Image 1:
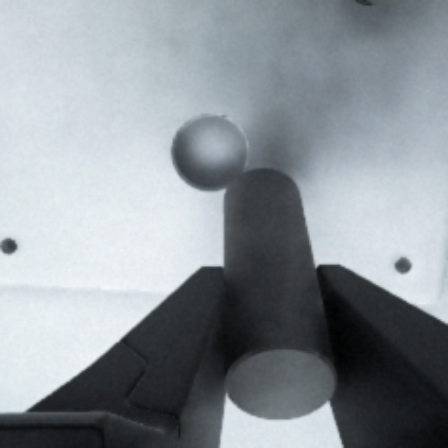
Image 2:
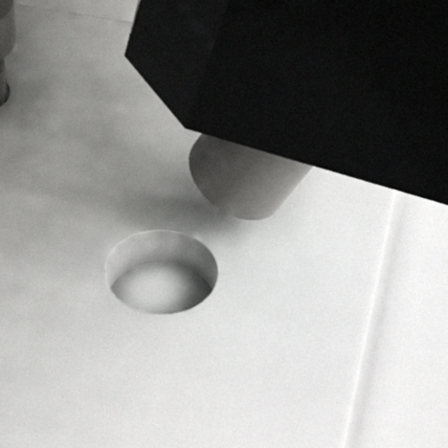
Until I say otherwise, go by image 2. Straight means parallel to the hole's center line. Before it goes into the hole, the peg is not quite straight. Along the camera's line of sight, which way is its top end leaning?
Toward the camera
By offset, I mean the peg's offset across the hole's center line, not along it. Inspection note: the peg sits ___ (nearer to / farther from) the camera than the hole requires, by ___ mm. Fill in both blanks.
Farther from, 9.4 mm
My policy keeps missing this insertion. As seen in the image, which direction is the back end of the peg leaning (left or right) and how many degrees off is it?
Right, 25 degrees
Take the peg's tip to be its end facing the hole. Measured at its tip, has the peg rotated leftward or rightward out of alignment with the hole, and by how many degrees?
Leftward, 25°
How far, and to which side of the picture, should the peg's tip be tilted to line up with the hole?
25° to the right
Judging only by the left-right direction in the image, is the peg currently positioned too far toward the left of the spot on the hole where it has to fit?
No
